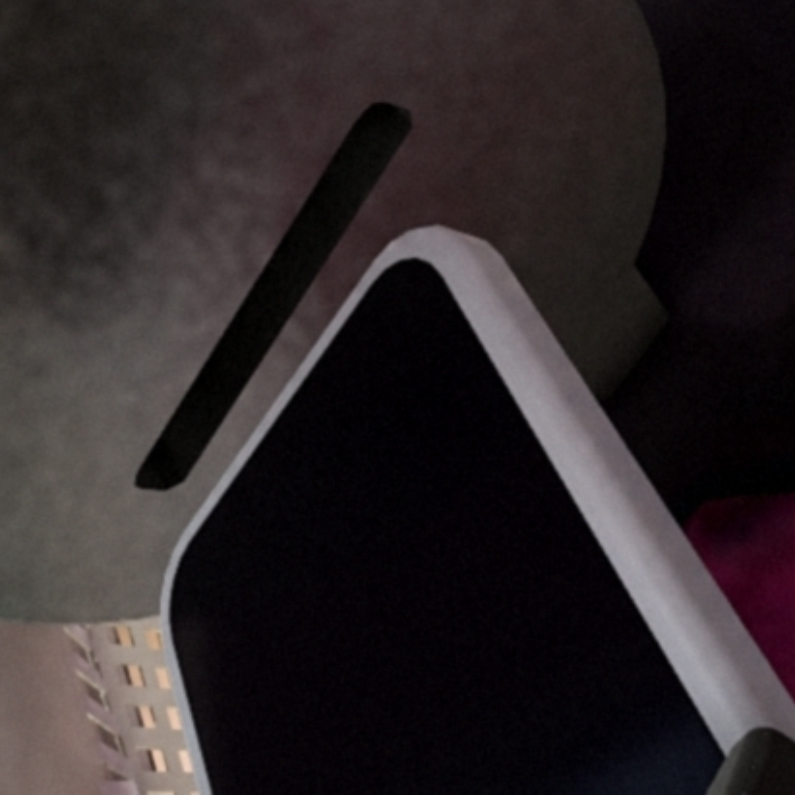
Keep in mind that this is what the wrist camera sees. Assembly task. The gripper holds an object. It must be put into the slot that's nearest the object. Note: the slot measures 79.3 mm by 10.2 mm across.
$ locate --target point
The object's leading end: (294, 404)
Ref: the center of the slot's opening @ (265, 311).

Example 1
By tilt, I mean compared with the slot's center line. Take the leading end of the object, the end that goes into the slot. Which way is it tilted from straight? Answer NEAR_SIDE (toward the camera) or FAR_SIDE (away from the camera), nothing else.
FAR_SIDE

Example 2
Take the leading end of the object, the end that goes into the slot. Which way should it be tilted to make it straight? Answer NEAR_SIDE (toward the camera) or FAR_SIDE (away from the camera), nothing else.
NEAR_SIDE

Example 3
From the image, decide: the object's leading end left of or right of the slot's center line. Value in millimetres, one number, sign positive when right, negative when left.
-3

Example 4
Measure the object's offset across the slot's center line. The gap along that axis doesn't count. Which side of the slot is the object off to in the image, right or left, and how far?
Left, 3 mm

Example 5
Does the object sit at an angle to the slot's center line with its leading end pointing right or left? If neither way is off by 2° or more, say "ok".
right

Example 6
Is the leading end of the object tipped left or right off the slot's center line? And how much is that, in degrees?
5.5° right

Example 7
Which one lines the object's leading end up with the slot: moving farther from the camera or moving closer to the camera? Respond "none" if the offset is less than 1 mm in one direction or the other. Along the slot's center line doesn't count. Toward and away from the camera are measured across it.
farther

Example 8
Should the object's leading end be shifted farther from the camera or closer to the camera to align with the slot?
farther
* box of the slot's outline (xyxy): [140, 105, 408, 489]
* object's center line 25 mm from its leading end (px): (351, 543)
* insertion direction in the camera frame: [-0.40, -0.58, 0.71]
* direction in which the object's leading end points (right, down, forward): [-0.29, -0.57, 0.76]
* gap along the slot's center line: 23 mm
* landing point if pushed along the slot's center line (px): (235, 299)
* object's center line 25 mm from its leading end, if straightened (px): (371, 541)
